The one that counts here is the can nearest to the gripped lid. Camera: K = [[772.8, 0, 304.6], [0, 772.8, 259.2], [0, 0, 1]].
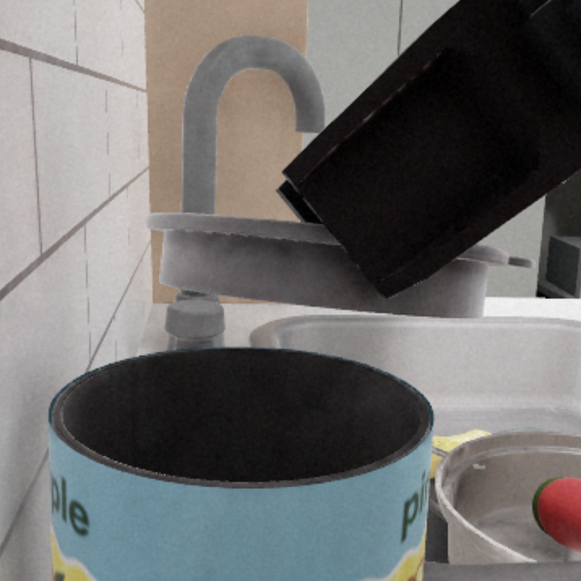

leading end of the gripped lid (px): x=320, y=299
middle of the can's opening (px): x=245, y=400
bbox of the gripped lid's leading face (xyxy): [159, 281, 483, 319]
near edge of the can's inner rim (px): x=231, y=482
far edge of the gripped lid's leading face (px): x=313, y=292
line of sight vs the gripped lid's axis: 87°
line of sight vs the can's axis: 69°
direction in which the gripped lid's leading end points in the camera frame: [-0.11, 0.99, 0.00]
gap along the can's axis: 15.3 mm
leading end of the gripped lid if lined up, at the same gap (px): x=247, y=314
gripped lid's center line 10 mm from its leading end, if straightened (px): x=323, y=246
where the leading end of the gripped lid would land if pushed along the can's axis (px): x=317, y=377
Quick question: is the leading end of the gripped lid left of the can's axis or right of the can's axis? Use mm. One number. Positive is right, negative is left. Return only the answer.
+12.8
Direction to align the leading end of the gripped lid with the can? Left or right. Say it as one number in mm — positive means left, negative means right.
+12.8
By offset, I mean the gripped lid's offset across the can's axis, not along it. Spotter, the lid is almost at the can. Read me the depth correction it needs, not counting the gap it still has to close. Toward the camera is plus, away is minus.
+13.2 mm
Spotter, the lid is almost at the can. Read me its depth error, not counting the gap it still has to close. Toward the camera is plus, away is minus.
-13.2 mm
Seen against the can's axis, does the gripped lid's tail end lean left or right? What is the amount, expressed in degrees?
4° right
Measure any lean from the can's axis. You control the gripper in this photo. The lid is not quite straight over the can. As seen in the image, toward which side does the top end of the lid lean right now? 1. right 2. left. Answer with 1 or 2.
1
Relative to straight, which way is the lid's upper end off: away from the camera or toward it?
Its upper end is off away from the camera.
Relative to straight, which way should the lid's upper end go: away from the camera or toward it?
Its upper end should go toward the camera.
